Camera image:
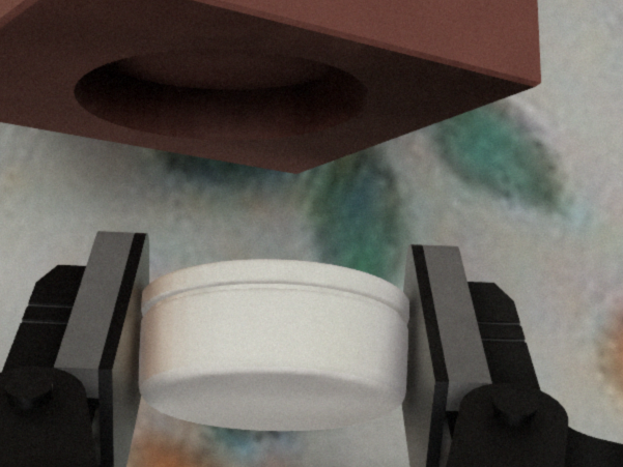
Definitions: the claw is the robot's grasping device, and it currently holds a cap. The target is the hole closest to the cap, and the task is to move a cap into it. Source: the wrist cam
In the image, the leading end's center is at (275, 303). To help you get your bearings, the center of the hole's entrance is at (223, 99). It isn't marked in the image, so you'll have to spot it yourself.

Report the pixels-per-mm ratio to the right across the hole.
6.8

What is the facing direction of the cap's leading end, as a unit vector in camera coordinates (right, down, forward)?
[0.01, -0.93, 0.38]

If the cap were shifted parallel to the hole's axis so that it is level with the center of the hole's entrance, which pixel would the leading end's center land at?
(276, 92)

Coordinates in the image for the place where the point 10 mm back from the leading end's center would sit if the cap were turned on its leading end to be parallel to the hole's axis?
(275, 375)

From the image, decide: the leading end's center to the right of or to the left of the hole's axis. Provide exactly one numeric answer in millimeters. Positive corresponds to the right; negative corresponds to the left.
+7.7

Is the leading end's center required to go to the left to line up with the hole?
yes

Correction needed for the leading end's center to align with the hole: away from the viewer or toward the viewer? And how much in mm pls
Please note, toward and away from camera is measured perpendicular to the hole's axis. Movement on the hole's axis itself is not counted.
3.7 mm away

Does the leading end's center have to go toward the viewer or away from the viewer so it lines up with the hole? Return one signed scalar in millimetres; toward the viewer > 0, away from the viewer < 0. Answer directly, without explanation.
-3.7

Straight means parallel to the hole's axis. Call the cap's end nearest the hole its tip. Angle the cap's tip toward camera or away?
toward

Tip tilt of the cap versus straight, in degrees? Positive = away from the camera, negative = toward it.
+8.7°

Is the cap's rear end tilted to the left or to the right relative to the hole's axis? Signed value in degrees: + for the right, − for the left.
-1.8

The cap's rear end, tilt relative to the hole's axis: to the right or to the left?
left

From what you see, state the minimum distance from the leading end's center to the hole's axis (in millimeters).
8.5
